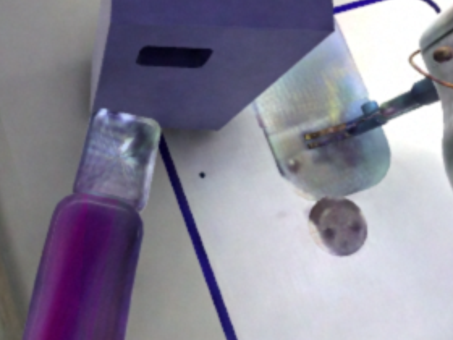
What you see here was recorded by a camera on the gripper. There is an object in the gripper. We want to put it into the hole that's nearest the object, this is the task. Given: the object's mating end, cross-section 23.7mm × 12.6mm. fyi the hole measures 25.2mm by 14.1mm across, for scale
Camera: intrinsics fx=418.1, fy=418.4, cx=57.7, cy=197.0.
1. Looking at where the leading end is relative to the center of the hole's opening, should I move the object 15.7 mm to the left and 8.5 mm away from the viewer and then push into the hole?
No. That move goes the wrong way. Tilt the object's tail end 9 degrees to the right and 8 degrees away from the viewer, pivoting on its leading end. Shift the object 15.7 mm to the right and 8.5 mm away from the viewer. Then push it straight in.
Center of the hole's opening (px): (173, 57)
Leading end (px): (125, 119)
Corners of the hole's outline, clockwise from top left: (141, 45), (215, 48), (201, 68), (134, 65)
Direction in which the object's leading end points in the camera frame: [0.23, -0.94, 0.26]
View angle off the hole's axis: 62 degrees
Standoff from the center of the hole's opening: 26.0 mm
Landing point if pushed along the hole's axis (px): (127, 47)
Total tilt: 12 degrees
